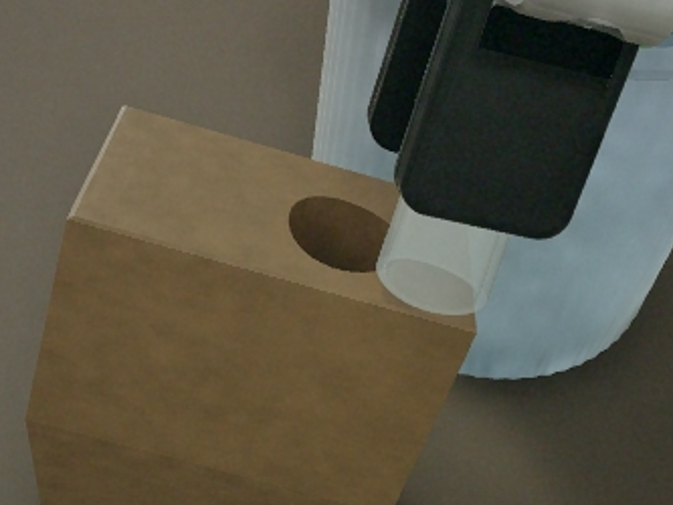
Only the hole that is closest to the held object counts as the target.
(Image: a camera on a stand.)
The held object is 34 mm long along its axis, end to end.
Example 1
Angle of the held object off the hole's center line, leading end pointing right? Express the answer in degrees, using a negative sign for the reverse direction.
+3.4

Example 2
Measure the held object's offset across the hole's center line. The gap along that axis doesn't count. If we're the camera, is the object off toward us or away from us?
toward us

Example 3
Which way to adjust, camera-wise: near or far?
Far.

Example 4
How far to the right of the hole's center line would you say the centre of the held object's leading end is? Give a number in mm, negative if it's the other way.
+13.7

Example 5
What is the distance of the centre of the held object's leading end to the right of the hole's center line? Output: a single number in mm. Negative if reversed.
+13.7

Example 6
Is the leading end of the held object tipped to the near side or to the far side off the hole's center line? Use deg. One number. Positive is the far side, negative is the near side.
-9.4

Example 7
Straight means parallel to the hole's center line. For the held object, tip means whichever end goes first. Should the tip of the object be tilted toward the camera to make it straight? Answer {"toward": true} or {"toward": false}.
{"toward": false}
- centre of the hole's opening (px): (344, 233)
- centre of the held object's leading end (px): (429, 284)
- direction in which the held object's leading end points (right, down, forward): [-0.26, 0.90, 0.35]
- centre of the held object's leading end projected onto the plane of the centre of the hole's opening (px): (423, 299)
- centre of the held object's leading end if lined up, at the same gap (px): (350, 219)
